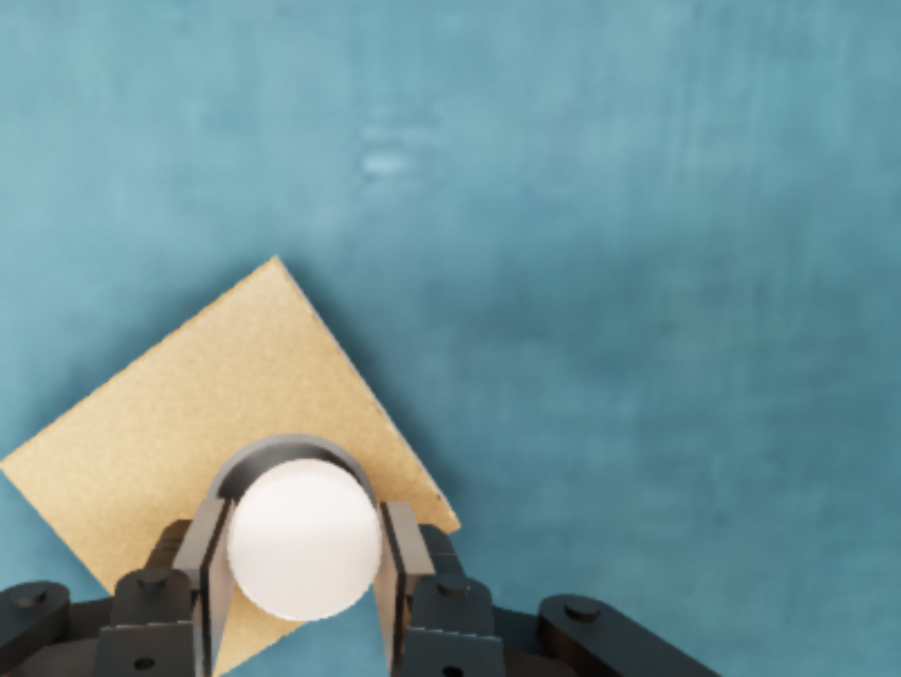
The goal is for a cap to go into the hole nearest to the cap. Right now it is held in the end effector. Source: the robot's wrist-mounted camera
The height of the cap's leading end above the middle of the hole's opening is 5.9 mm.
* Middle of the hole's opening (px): (290, 515)
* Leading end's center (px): (303, 526)
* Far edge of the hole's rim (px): (290, 585)
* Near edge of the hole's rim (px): (290, 440)
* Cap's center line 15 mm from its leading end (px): (303, 541)
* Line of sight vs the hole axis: 23 degrees
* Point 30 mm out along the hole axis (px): (288, 573)
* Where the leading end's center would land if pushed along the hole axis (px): (303, 516)
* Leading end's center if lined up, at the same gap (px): (289, 525)
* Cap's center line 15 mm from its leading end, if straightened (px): (304, 555)
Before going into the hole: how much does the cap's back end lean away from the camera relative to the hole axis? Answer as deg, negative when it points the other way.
-11
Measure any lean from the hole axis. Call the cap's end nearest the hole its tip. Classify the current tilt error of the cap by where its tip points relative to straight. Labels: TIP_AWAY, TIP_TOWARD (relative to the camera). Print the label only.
TIP_AWAY
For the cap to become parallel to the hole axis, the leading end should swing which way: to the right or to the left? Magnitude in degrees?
1 degree left
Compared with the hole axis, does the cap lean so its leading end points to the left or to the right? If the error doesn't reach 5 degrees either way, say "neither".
neither
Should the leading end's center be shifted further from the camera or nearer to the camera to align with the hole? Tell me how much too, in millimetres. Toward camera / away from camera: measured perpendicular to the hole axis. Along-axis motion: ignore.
0.3 mm nearer
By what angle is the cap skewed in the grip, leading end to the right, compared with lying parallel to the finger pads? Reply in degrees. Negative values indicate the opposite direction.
-1
